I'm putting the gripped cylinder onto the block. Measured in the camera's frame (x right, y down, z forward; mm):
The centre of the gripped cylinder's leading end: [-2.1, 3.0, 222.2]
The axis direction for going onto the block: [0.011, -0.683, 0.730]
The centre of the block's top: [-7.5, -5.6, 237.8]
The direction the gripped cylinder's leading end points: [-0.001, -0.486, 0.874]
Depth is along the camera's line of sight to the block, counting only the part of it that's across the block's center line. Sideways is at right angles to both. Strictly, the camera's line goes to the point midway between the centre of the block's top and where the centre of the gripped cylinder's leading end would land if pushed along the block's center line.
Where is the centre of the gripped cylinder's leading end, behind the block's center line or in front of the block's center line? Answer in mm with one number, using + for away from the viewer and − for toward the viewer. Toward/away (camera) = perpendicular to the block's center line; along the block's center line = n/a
-4.6
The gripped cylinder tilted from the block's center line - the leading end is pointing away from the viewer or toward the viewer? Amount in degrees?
away, 14 degrees
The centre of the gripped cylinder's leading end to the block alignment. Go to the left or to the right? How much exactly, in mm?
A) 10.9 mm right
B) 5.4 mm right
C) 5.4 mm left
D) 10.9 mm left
C
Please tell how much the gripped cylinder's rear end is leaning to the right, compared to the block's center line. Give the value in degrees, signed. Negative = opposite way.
0
